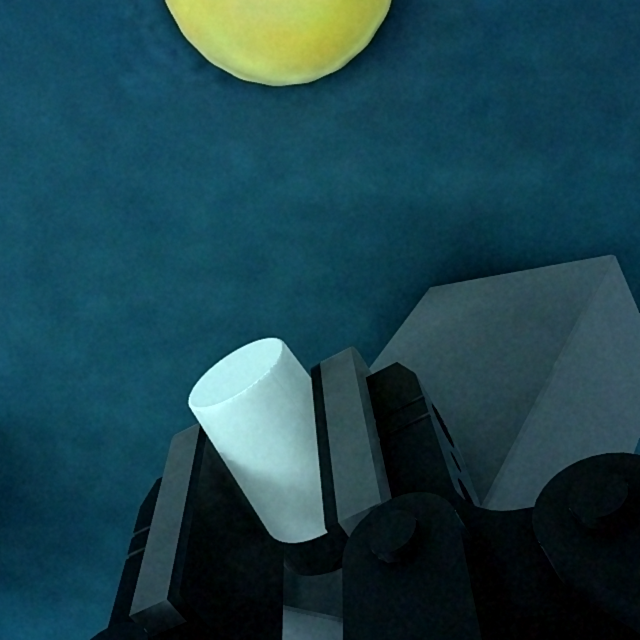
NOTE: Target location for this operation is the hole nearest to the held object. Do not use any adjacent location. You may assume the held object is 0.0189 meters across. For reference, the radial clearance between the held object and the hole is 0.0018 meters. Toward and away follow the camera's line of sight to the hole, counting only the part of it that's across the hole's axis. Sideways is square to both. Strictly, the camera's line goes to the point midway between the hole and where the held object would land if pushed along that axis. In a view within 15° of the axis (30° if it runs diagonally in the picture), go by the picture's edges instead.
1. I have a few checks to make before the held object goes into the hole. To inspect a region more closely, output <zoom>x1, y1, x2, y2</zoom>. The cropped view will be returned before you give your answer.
<zoom>210, 290, 560, 640</zoom>
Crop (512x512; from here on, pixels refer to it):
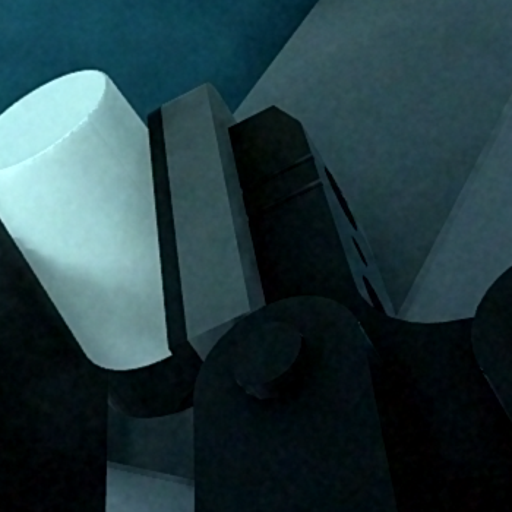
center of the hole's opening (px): (187, 336)
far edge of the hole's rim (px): (156, 291)
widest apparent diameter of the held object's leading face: 185 px
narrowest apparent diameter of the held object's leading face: 97 px
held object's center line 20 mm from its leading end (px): (61, 153)
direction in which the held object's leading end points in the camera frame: [0.49, 0.79, 0.35]
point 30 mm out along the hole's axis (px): (45, 128)
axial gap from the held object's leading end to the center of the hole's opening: 9.1 mm
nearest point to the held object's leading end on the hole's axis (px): (146, 277)
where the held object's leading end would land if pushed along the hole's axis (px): (204, 361)
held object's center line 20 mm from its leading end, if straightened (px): (62, 153)

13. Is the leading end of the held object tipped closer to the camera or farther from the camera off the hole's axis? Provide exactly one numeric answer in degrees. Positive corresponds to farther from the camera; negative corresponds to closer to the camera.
0

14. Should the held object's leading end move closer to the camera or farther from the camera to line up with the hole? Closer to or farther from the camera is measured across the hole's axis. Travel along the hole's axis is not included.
farther

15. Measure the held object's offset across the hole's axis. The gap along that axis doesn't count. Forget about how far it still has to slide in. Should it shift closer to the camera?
No
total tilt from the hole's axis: 1°
